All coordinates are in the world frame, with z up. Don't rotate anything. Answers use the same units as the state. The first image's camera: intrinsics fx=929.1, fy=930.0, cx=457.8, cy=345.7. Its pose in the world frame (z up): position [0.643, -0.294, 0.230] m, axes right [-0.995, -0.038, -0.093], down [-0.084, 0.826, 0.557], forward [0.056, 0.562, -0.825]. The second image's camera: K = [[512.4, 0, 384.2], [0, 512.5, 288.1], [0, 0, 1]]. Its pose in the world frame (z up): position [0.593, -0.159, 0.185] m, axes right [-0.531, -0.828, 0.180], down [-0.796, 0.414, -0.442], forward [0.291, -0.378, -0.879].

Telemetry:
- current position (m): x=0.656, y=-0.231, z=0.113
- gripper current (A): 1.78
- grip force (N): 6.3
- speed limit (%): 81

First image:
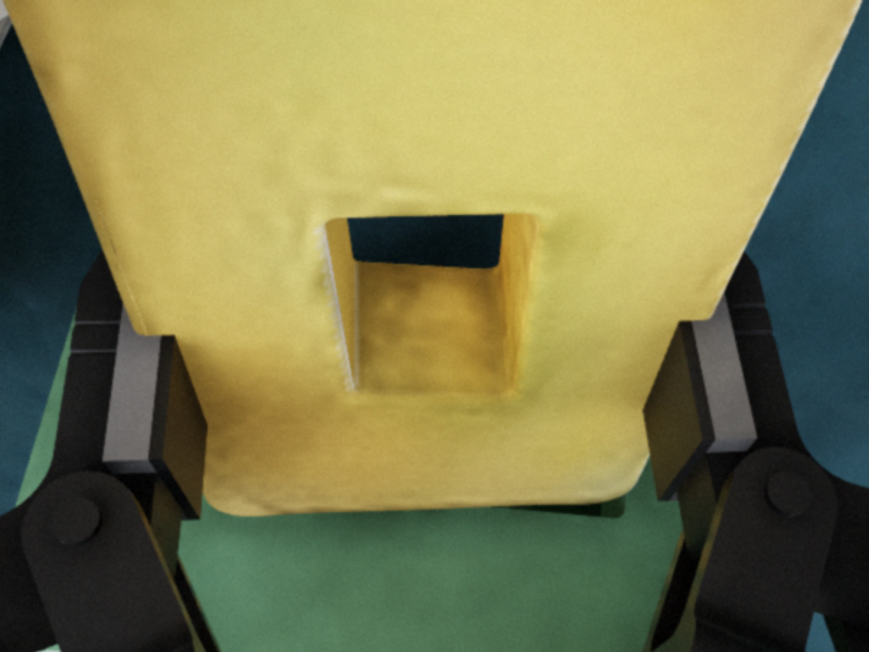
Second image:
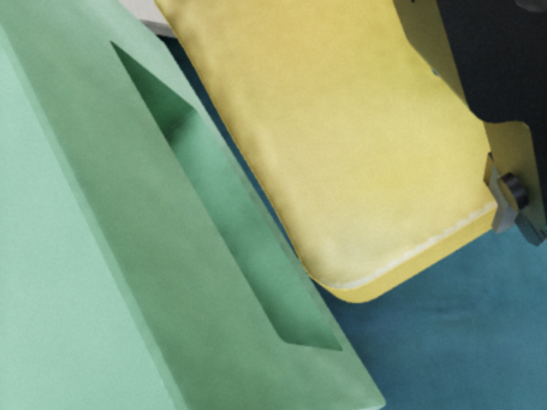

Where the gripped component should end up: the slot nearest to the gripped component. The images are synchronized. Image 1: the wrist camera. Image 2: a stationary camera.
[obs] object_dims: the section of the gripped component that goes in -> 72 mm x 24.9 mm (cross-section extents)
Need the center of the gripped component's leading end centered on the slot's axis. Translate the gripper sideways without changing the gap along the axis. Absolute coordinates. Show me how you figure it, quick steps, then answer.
Now at x=0.656, y=-0.231, z=0.113
Move by x=0.001, y=-0.004, z=-0.007
x: 0.656 + 0.001 = 0.657
y: -0.231 - 0.004 = -0.235
z: 0.113 - 0.007 = 0.106
Answer: x=0.657, y=-0.235, z=0.106
